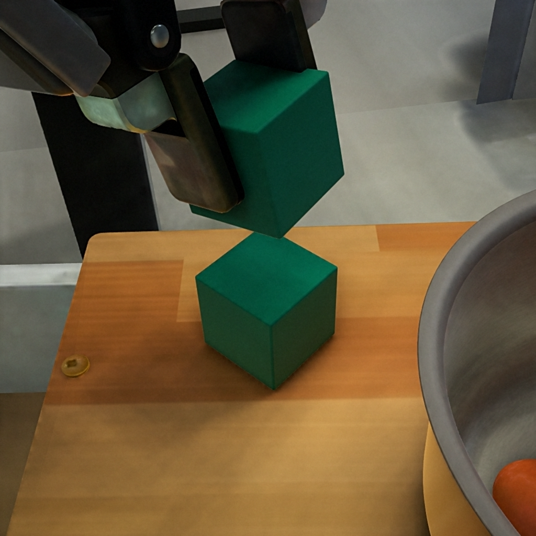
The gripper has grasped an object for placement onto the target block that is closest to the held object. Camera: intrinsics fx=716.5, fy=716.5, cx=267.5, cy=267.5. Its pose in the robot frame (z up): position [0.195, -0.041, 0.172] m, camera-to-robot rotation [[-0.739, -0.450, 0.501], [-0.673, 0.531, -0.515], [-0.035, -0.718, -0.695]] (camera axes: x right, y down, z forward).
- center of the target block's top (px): (266, 270)
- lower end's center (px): (268, 194)
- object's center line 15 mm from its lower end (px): (256, 144)
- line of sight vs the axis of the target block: 45.7°
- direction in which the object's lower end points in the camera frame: [0.20, 0.75, 0.63]
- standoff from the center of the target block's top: 27.1 mm
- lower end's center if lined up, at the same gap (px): (262, 195)
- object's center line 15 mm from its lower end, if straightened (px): (266, 146)
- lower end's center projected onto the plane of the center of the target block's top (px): (271, 269)

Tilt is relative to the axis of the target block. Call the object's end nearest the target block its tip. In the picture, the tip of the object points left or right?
right

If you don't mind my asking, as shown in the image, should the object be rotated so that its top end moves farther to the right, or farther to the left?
Its top end should move 9.3° farther to the right.

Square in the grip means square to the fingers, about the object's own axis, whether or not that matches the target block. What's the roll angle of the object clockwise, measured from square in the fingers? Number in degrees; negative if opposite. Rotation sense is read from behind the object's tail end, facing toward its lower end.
-5.3

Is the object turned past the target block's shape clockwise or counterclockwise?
counterclockwise

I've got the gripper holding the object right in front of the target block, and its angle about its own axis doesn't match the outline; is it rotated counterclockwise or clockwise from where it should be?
It's rotated 6.1° counterclockwise from where it should be.

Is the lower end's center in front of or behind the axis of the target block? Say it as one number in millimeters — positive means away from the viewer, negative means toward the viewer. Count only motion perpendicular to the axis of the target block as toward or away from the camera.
0.4

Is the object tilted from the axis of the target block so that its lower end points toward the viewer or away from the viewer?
toward

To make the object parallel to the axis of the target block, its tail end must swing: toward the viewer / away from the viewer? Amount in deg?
toward, 4.6°

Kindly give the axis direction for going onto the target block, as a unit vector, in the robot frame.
[0.00, 0.00, -1.00]

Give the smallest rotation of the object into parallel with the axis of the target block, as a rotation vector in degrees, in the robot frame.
[3, -10, 0]

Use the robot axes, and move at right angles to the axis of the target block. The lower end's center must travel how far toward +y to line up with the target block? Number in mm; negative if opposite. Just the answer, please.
1.4

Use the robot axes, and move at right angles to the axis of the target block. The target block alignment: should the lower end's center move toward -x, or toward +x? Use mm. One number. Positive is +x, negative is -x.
0.8

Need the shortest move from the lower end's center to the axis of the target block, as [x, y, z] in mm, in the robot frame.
[0.8, 1.4, 0.0]
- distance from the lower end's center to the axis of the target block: 1.6 mm
